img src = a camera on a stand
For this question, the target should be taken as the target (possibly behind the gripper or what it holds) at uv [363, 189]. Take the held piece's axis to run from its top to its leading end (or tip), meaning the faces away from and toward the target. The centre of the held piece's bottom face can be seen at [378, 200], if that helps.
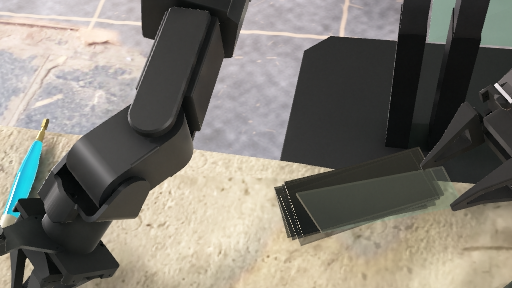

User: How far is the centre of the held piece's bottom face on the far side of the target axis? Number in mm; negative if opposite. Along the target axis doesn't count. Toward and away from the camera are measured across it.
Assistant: -19.9
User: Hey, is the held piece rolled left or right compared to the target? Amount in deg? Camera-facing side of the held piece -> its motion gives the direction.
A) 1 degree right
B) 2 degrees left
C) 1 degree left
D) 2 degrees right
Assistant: B
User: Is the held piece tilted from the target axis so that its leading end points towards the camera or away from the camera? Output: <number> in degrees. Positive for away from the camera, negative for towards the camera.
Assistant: -4
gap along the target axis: 13.6 mm
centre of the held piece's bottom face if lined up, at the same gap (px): [363, 182]
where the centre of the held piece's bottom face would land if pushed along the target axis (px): [377, 207]
